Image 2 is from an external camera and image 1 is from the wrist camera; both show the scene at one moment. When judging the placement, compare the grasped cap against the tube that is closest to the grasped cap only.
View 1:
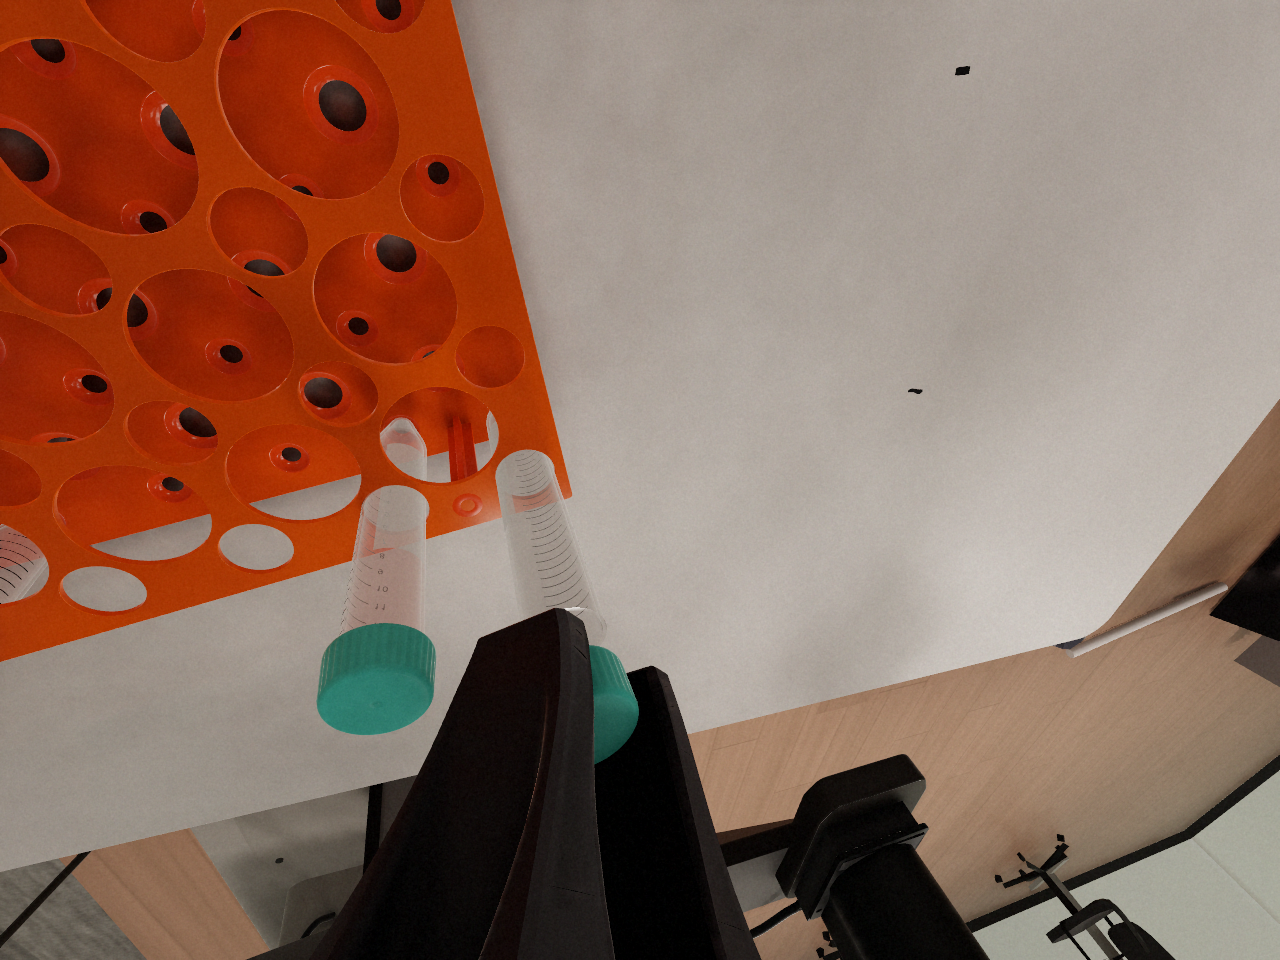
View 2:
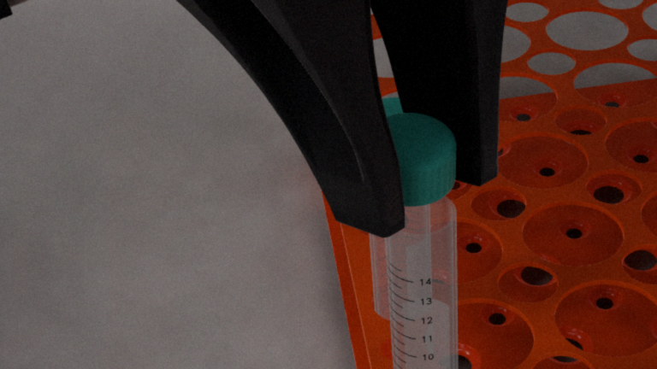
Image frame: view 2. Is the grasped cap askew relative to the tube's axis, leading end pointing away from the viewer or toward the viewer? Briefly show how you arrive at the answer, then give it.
Leading end at [408, 175]
10 mm back along its center line: [410, 141]
If it were straight, that would be at [406, 139]
The difference has a component of 2.0 px toward the viewer
At about 2.68 px/mm, that's 2.0 / 2.68 = 0.7 mm
Its back end leans asin(0.7 / 10) = 4° that way, so its leading end points away from the viewer
So: Away
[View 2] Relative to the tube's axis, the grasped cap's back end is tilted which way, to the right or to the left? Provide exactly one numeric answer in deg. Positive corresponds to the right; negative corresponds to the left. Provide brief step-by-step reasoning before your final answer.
Leading end at [408, 175]
10 mm back along its center line: [410, 141]
If it were straight, that would be at [406, 139]
The difference has a component of 3.9 px to the right
At about 4.53 px/mm, that's 3.9 / 4.53 = 0.9 mm
Its back end leans asin(0.9 / 10) = 5° that way, so its leading end points to the left
So: 5
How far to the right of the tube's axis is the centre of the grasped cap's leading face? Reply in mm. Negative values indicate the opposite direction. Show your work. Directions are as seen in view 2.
Leading end at [408, 175], tube at [419, 212]
Gap along the axis ≈ 10.0 mm
Pushed straight on, it lands at [410, 209]
Its miss has a component of 9.5 px to the left
Scale that way ≈ 4.35 px/mm
Offset = 9.5 / 4.35 = 2.2 mm
So: -2.2
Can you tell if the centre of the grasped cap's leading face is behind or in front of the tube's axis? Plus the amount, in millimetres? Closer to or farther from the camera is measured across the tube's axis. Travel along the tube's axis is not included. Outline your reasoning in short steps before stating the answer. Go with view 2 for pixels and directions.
View 2: leading end at [408, 175], tube at [419, 212]
View 1: leading end at [570, 687], tube at [566, 637]
Let g be the gap along the axis, d the offset away from view 2's camera, and s the offset to the right in view 2
s ≈ -2.2 mm
In view 2 it looks 8.6 mm out along the axis: 0.77 g + 0.64 d = 8.6
In view 1 it looks -1.6 mm across the axis (right is positive): -0.99 d + 0.12 s = -1.6
Solving: g = 10.0 mm, d = 1.3 mm
So: Behind, 1.3 mm
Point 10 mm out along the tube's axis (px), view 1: [577, 678]
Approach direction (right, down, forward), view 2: [0.08, 0.78, 0.62]
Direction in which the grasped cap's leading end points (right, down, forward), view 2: [-0.01, 0.74, 0.68]
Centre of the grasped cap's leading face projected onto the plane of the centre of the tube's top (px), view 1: [560, 646]
